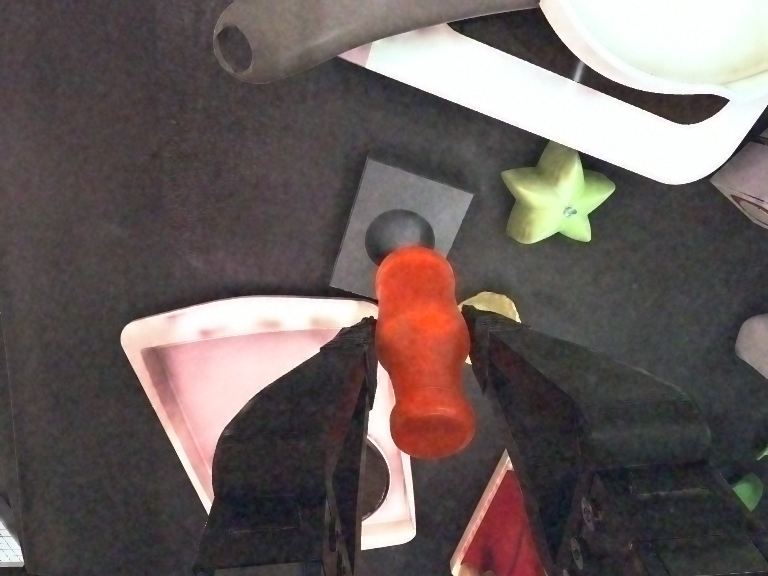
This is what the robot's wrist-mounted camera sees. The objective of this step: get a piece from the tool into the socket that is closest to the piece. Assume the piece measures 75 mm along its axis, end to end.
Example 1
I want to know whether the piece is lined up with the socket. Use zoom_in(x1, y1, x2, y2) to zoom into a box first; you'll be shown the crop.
zoom_in(210, 150, 560, 500)
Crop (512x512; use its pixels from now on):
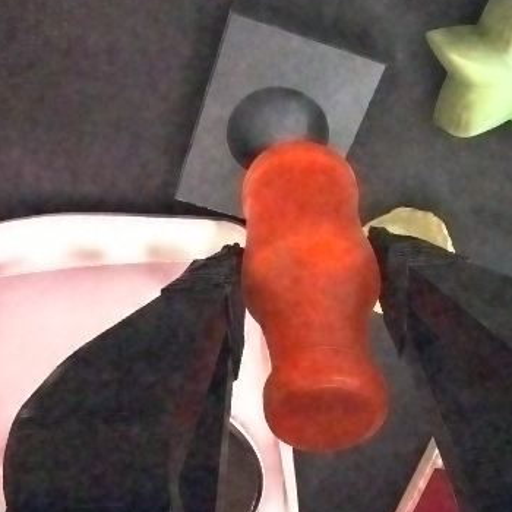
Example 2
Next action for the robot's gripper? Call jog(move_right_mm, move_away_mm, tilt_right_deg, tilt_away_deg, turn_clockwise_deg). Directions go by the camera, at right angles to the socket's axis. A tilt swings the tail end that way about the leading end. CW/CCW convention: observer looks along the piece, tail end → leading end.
jog(-4.7, -3.2, -1, -4, 0)
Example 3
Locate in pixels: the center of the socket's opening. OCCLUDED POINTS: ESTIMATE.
(277, 135)
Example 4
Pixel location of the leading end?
(298, 187)
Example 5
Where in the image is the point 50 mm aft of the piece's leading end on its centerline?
(316, 315)
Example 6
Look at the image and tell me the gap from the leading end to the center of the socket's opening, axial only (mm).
29.8 mm
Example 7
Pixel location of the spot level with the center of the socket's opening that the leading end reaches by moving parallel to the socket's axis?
(293, 143)
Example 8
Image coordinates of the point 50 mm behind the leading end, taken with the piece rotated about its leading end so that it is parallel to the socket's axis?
(312, 303)
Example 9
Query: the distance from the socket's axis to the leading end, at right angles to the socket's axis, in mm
5.7 mm
